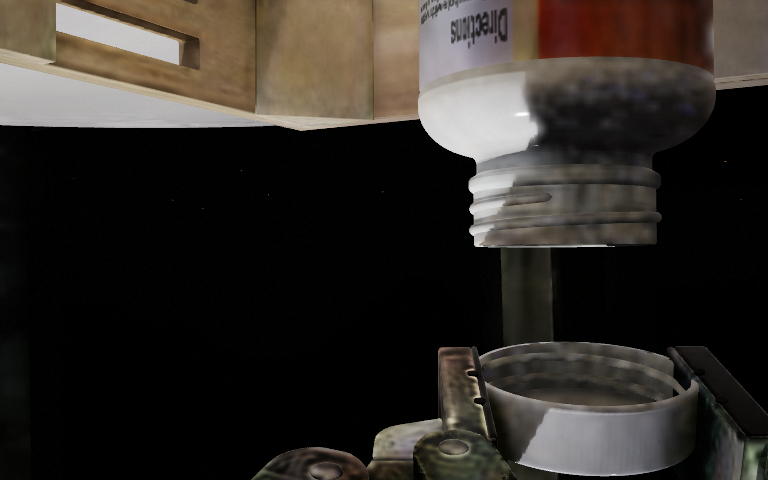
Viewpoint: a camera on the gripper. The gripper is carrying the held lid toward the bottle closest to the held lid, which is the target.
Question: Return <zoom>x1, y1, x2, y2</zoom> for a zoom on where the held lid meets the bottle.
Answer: <zoom>318, 10, 768, 460</zoom>
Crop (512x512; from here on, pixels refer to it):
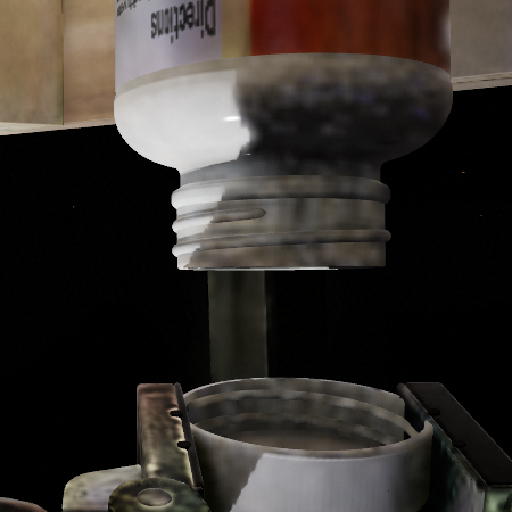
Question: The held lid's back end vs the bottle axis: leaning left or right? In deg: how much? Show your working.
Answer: Leading end at (299, 410)
10 mm back along its center line: (298, 471)
If it were straight, that would be at (300, 474)
The difference has a component of 2.1 px left
At about 6.49 px/mm, that's 2.1 / 6.49 = 0.3 mm
Its back end leans asin(0.3 / 10) = 2° that way, so its leading end points right
Answer: left, 2°
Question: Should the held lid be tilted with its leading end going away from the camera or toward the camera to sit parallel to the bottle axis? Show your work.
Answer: If it were straight, the held lid would be seen about 97° from end-on
It's seen about 107° from end-on
Its back end leans 107 - 97 = 10° away from the camera, so its leading end points toward the camera
Answer: away
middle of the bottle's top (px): (279, 268)
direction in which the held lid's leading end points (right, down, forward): [-0.01, -0.99, -0.15]
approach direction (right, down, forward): [-0.01, -1.00, 0.03]
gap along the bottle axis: 22.7 mm
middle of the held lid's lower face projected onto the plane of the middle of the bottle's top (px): (298, 266)
